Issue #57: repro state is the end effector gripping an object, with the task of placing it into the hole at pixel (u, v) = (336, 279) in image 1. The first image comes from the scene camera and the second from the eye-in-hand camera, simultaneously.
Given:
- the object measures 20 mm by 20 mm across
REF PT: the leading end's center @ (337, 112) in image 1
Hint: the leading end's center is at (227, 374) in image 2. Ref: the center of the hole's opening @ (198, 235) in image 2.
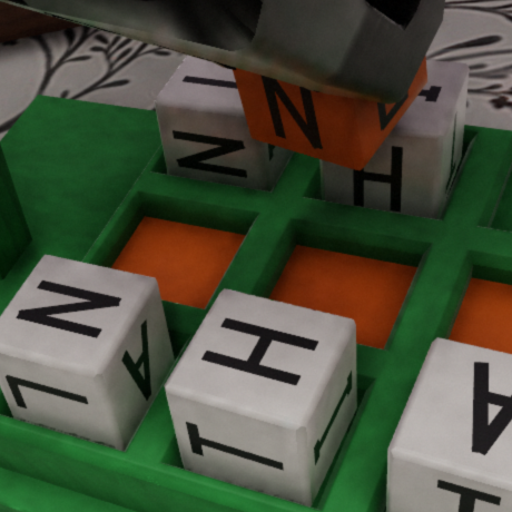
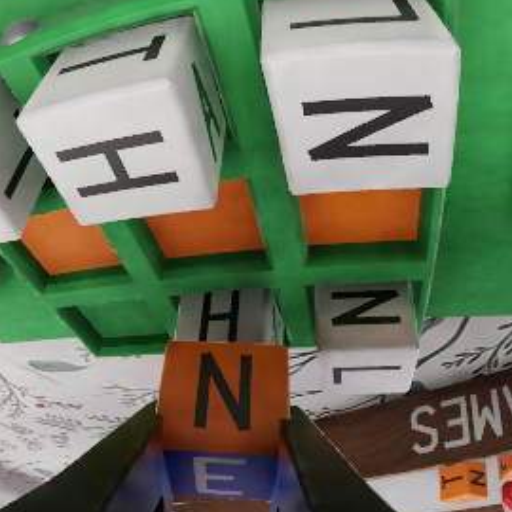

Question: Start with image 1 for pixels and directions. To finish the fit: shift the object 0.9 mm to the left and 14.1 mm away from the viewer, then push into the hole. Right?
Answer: Not yet. That move goes the wrong way. Tilt the object's back end 6 degrees to the right and 7 degrees away from the viewer, pivoting on its leading end. Turn it 13 degrees anticlockwise, as seen from its back end. Shift the object 0.9 mm to the left and 14.1 mm toward the viewer. Then push it straight in.

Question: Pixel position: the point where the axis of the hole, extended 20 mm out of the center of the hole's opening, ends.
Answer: (333, 180)

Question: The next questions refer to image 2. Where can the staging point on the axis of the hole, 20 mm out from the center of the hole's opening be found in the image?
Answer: (184, 328)

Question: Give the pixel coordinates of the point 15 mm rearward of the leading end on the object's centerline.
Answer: (222, 449)

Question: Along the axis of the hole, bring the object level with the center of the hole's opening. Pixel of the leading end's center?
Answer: (235, 278)

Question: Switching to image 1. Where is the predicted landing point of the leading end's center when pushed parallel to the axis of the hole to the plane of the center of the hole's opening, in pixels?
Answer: (340, 219)

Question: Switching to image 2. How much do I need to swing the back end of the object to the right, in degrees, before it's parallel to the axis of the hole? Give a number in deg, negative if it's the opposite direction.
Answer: -1

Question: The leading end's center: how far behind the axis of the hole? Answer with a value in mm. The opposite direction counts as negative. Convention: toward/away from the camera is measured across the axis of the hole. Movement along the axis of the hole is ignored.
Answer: 11.6

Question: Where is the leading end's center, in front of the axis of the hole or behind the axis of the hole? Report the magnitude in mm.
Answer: 11.6 mm behind
